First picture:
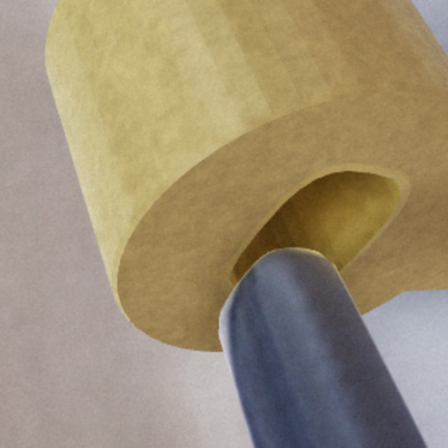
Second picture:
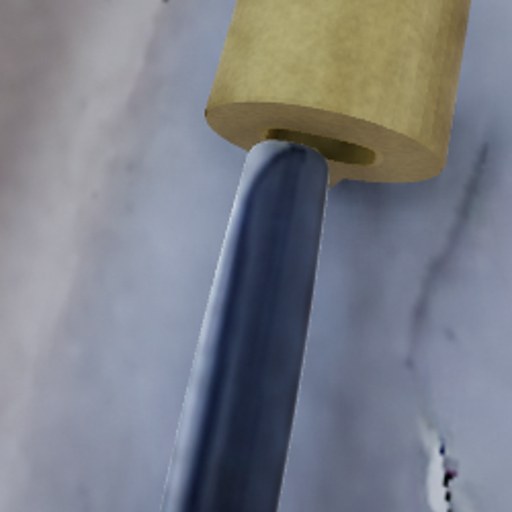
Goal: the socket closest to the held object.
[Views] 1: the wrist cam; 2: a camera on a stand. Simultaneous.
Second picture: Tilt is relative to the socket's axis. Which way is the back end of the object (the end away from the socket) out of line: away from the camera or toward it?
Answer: Toward it
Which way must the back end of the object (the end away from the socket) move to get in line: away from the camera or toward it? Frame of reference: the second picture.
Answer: Away from the camera
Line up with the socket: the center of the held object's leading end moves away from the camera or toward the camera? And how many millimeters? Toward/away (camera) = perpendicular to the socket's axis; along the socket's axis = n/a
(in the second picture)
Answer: Away, 3.6 mm
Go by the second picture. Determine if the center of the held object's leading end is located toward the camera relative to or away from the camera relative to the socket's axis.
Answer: Toward
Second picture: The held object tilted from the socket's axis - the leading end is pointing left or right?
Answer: Left
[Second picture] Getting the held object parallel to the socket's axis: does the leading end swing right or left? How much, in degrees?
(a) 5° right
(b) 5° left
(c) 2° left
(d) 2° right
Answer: d
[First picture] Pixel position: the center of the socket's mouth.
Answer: [314, 238]
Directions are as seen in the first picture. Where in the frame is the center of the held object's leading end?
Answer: [264, 273]
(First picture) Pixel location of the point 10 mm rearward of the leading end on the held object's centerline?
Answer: [302, 367]
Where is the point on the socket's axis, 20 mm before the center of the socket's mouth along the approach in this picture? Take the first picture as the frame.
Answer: [407, 437]
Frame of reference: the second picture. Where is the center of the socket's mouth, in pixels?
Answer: [318, 147]
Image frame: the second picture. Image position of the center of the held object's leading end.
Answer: [292, 144]
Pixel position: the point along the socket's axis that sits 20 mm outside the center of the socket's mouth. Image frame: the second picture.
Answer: [290, 276]
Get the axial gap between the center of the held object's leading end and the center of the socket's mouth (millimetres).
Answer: 1.5 mm
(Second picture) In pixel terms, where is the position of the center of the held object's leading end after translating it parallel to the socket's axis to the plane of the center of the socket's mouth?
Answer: [294, 135]
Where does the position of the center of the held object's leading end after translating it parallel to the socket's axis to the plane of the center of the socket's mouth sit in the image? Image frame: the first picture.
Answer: [259, 260]
